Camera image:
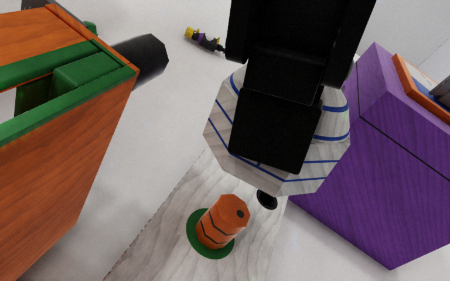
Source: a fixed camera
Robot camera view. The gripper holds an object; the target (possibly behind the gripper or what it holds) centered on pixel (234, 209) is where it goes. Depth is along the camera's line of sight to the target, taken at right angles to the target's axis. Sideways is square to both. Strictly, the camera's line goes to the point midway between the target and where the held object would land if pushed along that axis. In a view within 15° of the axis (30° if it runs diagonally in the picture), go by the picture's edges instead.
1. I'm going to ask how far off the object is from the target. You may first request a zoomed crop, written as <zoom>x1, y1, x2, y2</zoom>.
<zoom>90, 41, 330, 281</zoom>
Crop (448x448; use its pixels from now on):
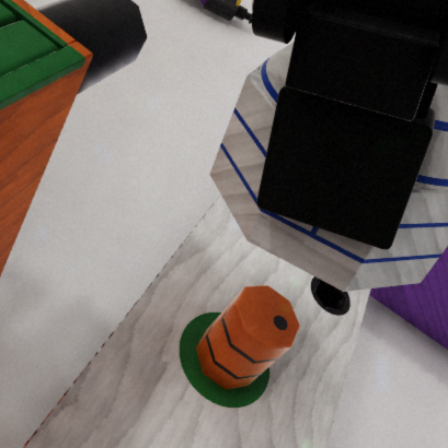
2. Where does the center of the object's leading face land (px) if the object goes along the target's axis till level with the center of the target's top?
[236, 302]
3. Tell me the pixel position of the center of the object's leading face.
[322, 206]
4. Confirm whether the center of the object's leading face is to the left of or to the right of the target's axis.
left
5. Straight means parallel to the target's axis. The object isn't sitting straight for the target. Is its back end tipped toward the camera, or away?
Away
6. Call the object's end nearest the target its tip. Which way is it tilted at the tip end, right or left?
right
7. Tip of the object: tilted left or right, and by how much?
Right by 11°
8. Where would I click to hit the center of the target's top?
[269, 314]
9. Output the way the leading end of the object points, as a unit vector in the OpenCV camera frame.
[-0.34, 0.78, 0.53]
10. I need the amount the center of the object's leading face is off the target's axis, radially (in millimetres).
8.0 mm
